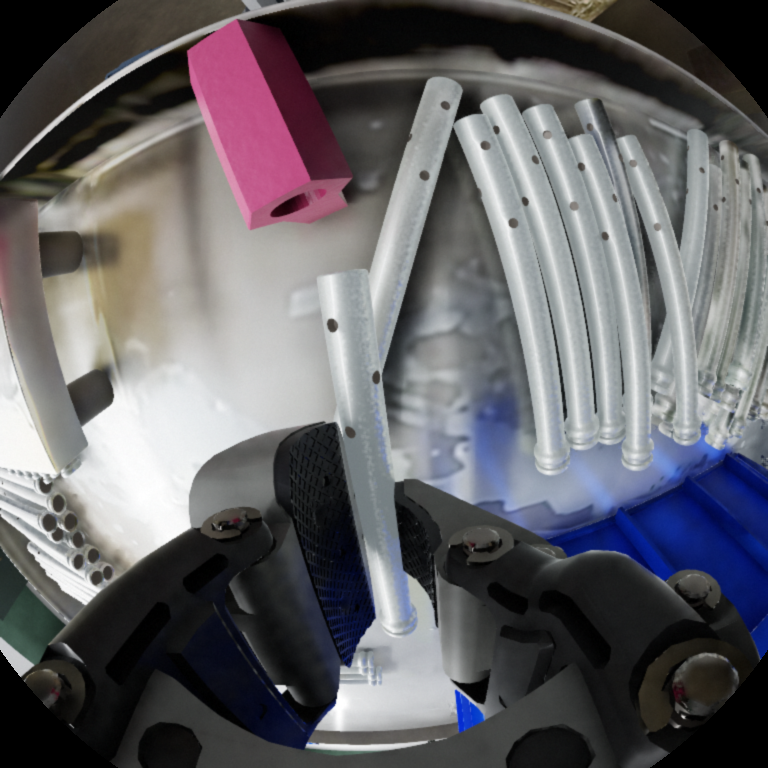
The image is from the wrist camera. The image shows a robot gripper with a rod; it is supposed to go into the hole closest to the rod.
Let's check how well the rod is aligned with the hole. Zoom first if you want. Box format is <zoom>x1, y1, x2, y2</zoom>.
<zoom>120, 80, 490, 450</zoom>
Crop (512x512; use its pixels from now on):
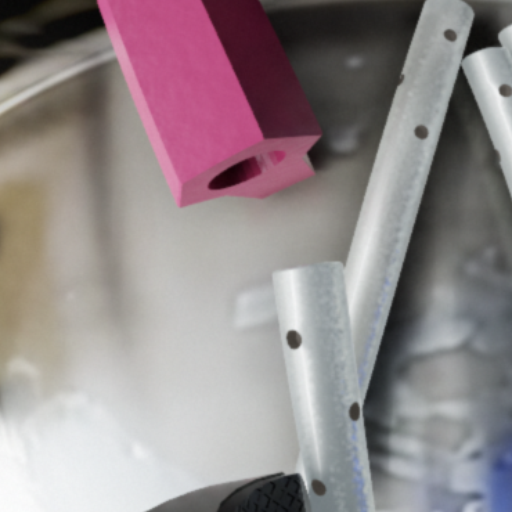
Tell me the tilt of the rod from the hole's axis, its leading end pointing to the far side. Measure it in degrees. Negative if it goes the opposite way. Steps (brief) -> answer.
If it were straight, the rod would be seen about 90° from end-on
It's seen about 87° from end-on
Its rear end leans 90 - 87 = 3° to the near side, so its leading end points to the far side
Final answer: 3
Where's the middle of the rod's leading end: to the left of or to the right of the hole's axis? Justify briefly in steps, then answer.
Leading end at [307, 266], hole at [246, 170]
Gap along the axis ≈ 18.1 mm
Pushed straight in, it lands at [262, 164]
Its miss has a component of 16.5 px right
Scale that way ≈ 6.51 px/mm
Offset = 16.5 / 6.51 = 2.5 mm
Final answer: Right
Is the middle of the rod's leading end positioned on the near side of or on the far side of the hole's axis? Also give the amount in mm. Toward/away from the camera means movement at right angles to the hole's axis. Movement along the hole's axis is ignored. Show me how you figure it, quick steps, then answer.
Leading end at [307, 266], hole at [246, 170]
Gap along the axis ≈ 18.1 mm
Pushed straight in, it lands at [262, 164]
Its miss has a component of 0.4 px to the far side
Scale that way ≈ 1.51 px/mm
Offset = 0.4 / 1.51 = 0.3 mm
Final answer: Far side, 0.3 mm
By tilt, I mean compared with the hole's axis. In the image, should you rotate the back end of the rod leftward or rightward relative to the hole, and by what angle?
Rightward, 16°
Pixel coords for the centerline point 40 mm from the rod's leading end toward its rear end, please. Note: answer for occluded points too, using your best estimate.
[341, 498]
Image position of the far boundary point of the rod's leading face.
[306, 268]
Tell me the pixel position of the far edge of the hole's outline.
[251, 178]
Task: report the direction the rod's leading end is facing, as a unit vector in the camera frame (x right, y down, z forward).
[-0.12, -0.95, -0.30]
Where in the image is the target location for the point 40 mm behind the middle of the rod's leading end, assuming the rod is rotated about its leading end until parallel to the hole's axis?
[398, 475]
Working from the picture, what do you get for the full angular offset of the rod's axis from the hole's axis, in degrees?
16 degrees
